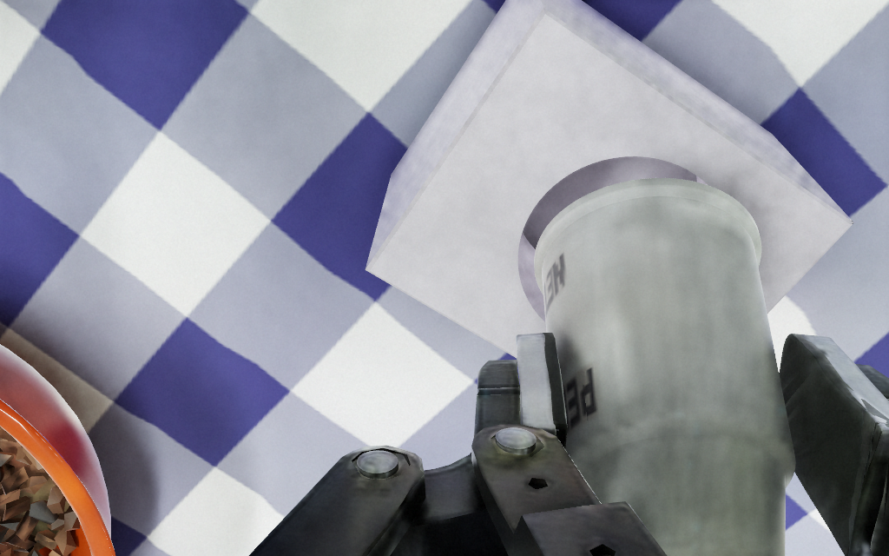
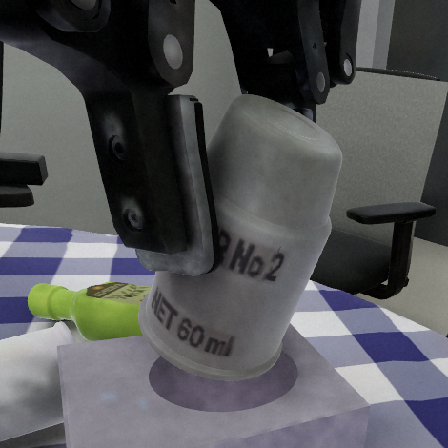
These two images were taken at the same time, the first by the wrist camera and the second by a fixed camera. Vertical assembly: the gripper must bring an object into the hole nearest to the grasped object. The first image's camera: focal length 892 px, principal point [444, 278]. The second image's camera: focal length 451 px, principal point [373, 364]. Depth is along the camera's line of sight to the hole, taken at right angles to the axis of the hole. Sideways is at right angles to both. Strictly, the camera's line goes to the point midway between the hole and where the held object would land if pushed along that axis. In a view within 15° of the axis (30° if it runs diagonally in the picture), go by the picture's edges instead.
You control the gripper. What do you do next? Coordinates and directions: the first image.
Tilt the object's rear end 9° right and 21° toward the camera, pivoting on its leading end. Shift the object 4.0 mm left and 5.2 mm away from the camera. Then push it straight in.
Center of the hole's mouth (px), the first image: [624, 258]
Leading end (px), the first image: [644, 257]
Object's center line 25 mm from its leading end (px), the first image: [658, 356]
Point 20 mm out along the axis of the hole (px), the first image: [638, 300]
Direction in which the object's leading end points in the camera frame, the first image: [0.04, -0.76, 0.65]
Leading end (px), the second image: [214, 329]
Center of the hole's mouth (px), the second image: [226, 370]
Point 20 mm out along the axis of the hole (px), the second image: [225, 316]
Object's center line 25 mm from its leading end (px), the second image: [236, 270]
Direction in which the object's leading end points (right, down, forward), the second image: [-0.47, 0.67, 0.57]
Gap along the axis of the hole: 12.6 mm
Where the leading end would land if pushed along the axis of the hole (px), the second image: [215, 362]
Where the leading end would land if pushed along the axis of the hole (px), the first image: [635, 232]
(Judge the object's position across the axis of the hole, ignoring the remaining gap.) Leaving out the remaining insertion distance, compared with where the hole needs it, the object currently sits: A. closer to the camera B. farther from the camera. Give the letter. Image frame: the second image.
B
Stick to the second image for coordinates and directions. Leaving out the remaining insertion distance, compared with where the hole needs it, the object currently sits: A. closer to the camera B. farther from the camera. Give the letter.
B
